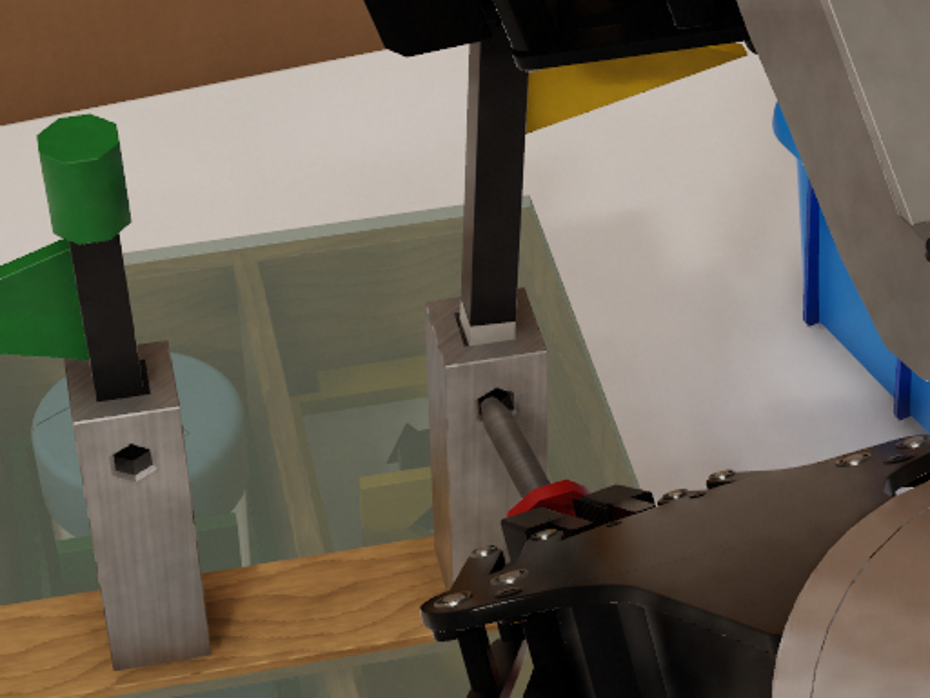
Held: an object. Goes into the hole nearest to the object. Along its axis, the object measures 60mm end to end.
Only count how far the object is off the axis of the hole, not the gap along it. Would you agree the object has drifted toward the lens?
Yes

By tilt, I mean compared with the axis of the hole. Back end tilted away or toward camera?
away

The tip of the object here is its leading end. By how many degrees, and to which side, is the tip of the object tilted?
8° to the left

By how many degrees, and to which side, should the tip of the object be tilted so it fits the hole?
8° to the right

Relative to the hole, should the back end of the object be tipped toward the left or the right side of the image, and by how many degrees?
Toward the left side, 8 degrees

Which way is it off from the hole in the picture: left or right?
Left

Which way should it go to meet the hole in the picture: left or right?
Right

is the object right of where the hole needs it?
no
